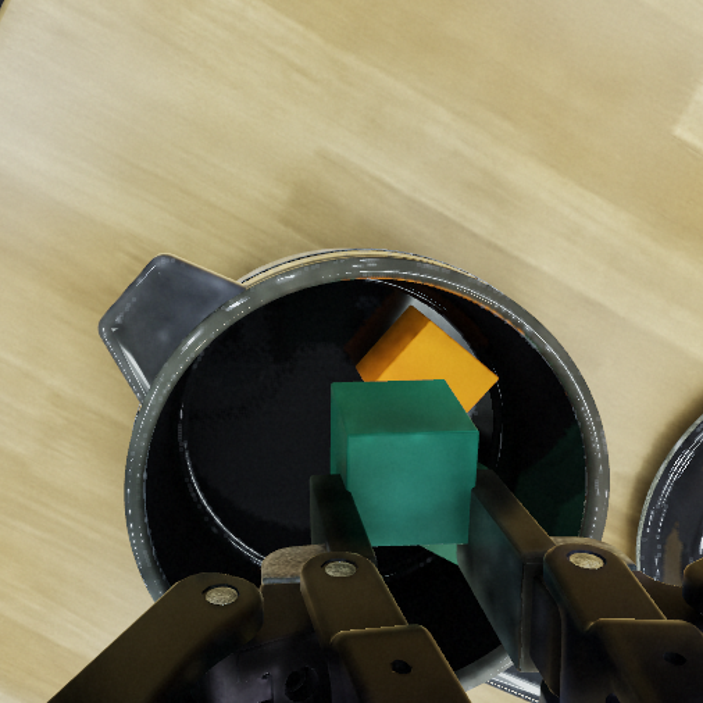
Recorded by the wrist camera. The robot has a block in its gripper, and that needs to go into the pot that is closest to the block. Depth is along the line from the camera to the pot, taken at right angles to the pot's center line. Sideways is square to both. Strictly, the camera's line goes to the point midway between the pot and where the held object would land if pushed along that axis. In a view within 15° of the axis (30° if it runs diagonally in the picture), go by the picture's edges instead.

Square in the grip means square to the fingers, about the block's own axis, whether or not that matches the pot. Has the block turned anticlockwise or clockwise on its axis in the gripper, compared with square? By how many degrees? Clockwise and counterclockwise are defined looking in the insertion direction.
0 degrees
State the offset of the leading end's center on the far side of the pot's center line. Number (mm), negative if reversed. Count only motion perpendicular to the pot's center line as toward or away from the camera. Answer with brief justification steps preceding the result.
Leading end at (386, 431), pot at (367, 501)
Gap along the axis ≈ 17.3 mm
Pushed straight in, it lands at (373, 408)
Its miss has a component of 83.0 px nearer to the camera
Scale that way ≈ 3.79 px/mm
Offset = 83.0 / 3.79 = 21.9 mm
=> -21.9
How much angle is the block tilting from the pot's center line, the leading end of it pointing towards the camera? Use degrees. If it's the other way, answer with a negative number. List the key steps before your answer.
If it were straight, the block would be seen about 22° from end-on
It's seen about 29° from end-on
Its tail end leans 29 - 22 = 7° further from the camera, so its leading end points nearer to the camera
=> 7
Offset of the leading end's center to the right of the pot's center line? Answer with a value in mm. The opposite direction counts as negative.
11.1
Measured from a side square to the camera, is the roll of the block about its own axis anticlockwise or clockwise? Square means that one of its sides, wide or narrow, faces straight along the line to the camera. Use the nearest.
clockwise
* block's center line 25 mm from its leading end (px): (410, 490)
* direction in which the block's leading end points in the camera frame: [0.01, -0.31, 0.95]
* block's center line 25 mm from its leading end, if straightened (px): (410, 474)
